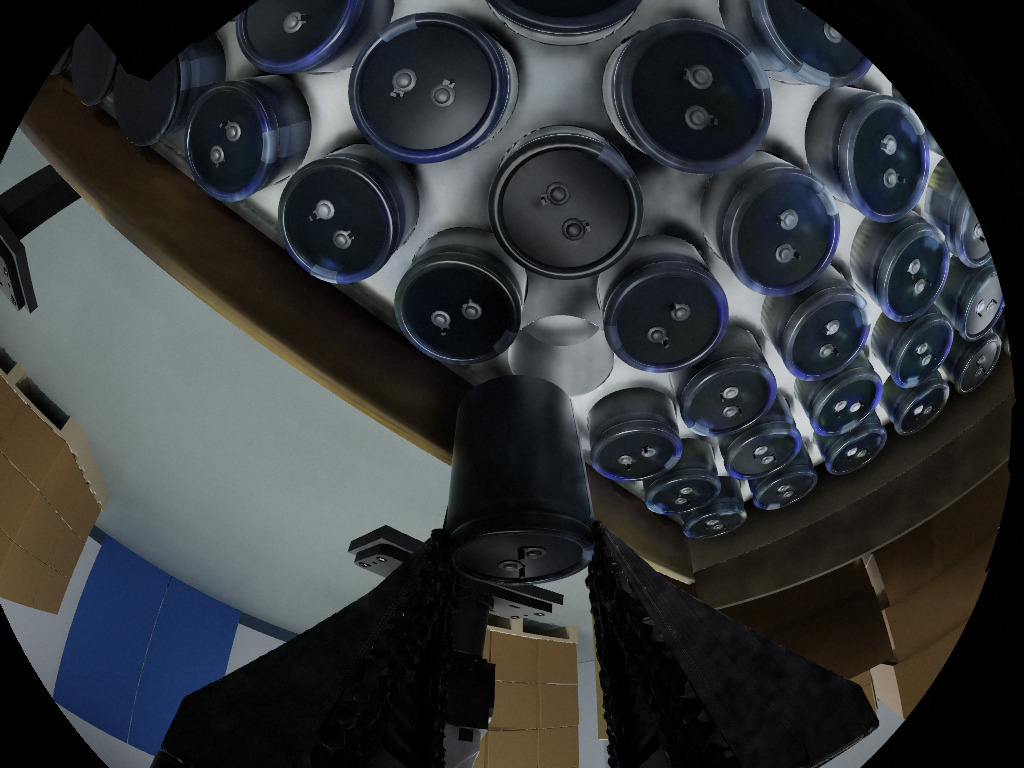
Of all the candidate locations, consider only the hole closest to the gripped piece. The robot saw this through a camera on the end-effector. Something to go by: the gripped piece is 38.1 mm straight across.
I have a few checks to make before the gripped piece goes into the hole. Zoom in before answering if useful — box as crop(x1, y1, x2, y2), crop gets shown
crop(310, 220, 750, 660)
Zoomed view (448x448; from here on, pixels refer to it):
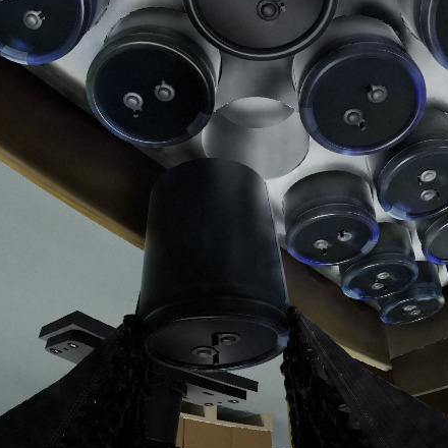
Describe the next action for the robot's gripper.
Swing the gripped piece's tail end 7.3° left and 2.4° away from the camera, pivoting on its leading end. Move the gripped piece 14 mm right and 2 mm towards the camera. Then guide it straight in.
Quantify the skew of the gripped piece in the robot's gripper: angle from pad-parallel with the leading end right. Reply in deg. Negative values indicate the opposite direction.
-1.0
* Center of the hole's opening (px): (256, 142)
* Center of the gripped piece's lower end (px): (209, 200)
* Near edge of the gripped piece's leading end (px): (210, 154)
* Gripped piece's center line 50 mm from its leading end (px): (215, 349)
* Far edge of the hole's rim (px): (251, 180)
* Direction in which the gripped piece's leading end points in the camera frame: [-0.02, -0.66, 0.75]
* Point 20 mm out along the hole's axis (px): (255, 182)
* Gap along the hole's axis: 28 mm
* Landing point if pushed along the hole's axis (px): (217, 144)
